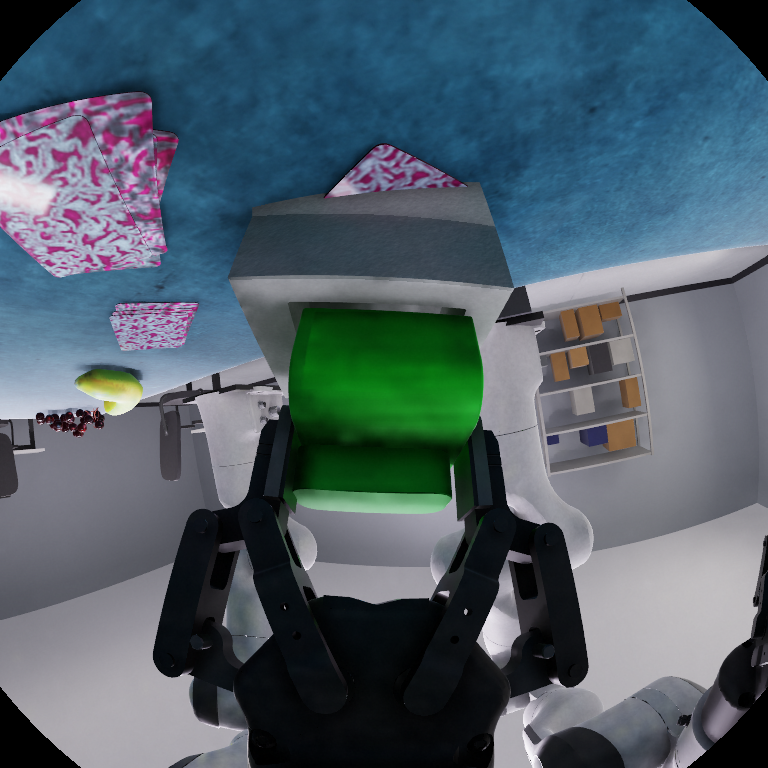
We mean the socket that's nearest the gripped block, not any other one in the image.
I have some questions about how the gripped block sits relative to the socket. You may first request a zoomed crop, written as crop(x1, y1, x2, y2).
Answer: crop(210, 100, 630, 520)
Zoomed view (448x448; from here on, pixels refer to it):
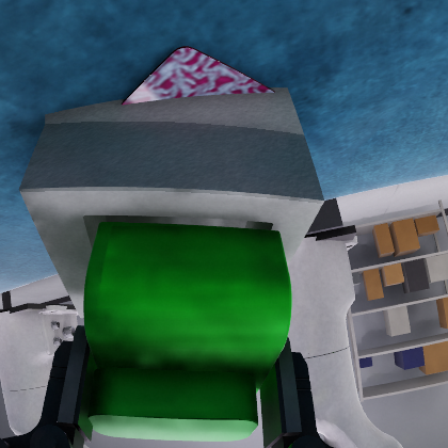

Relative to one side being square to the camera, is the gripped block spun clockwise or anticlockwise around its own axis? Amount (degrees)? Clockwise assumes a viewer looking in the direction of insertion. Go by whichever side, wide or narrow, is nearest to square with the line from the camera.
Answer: Clockwise, 2°

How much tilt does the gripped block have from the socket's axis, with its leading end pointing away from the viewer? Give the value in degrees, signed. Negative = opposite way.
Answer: 11

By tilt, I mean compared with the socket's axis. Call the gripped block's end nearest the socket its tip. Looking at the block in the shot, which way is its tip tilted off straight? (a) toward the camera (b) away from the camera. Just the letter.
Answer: b

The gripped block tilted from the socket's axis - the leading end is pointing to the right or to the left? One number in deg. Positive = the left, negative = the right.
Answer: -1

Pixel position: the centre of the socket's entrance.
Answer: (175, 268)

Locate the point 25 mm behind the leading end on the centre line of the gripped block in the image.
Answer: (184, 339)

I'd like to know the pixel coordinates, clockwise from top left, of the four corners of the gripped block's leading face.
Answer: (98, 220), (280, 230), (246, 329), (117, 323)

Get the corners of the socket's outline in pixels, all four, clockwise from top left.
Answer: (82, 215), (274, 222), (237, 304), (107, 300)

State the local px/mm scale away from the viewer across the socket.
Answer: 1.3

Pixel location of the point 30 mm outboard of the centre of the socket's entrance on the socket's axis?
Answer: (173, 338)

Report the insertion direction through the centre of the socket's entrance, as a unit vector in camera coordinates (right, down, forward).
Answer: [0.01, -0.91, 0.42]

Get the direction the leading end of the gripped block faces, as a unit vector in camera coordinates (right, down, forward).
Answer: [0.02, -0.81, 0.59]

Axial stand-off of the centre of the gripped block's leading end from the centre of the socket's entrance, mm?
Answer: 7.4 mm

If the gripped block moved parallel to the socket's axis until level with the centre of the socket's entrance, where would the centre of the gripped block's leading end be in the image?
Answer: (185, 267)
